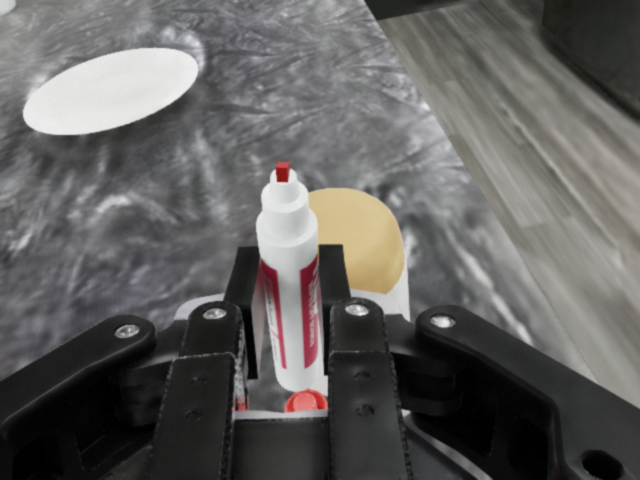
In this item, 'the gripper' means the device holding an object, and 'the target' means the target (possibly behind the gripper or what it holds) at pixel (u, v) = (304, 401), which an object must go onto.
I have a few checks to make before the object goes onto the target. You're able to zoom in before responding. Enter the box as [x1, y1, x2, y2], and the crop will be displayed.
[220, 290, 340, 410]
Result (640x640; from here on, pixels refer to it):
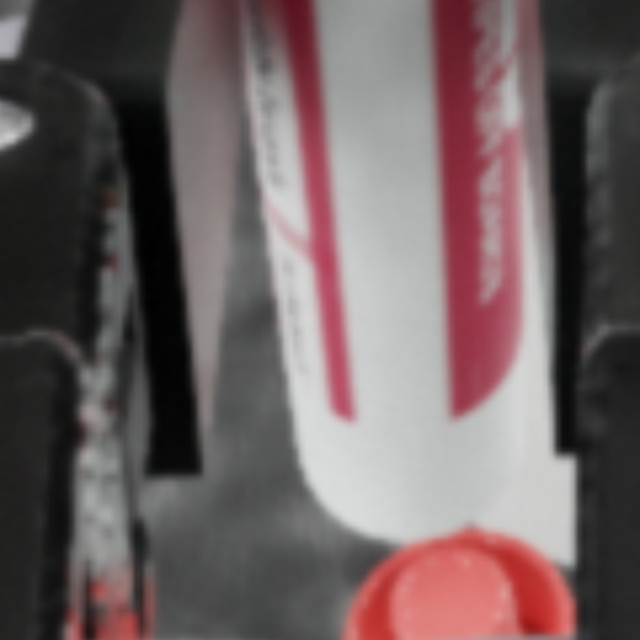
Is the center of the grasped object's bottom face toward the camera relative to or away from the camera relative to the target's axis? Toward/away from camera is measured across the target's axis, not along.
Away
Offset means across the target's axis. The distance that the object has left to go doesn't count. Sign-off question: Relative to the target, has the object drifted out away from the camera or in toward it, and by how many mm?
Out away from the camera, 3 mm
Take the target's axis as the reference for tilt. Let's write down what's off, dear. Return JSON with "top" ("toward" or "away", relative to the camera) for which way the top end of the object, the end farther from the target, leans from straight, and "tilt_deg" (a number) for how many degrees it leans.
{"top": "toward", "tilt_deg": 10.9}
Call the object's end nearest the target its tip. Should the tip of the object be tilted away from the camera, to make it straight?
No
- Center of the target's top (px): (448, 597)
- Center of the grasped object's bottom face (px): (410, 439)
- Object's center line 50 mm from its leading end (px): (386, 84)
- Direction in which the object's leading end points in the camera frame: [0.00, 0.63, 0.78]
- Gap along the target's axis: 17 mm
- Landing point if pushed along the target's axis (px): (446, 563)
